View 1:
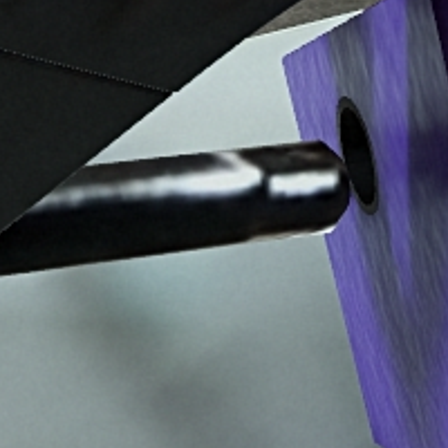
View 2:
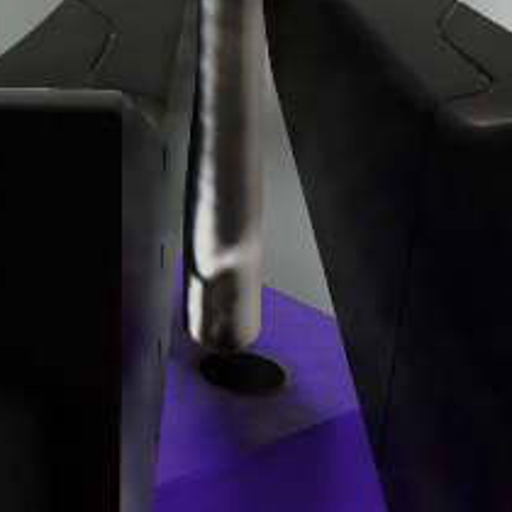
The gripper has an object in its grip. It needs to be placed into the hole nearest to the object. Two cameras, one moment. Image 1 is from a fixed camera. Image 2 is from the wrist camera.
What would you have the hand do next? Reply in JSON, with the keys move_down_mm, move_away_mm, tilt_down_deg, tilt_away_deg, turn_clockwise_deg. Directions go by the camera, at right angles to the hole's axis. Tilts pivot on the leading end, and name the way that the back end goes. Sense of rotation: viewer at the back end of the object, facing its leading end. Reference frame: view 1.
{"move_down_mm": -2.4, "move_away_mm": 1.3, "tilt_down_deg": 7, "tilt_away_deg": 7, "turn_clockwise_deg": 0}
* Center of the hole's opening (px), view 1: [356, 156]
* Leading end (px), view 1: [339, 184]
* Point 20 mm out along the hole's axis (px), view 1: [179, 202]
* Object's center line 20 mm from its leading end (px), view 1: [159, 206]
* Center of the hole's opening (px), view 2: [241, 371]
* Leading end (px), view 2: [220, 339]
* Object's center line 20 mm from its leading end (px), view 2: [223, 180]
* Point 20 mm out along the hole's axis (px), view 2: [243, 198]
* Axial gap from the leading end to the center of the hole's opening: 3.0 mm
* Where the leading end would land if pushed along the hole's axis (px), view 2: [219, 365]
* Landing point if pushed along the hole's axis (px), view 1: [365, 177]

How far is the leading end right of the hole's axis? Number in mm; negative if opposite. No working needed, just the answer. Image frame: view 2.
-2.7
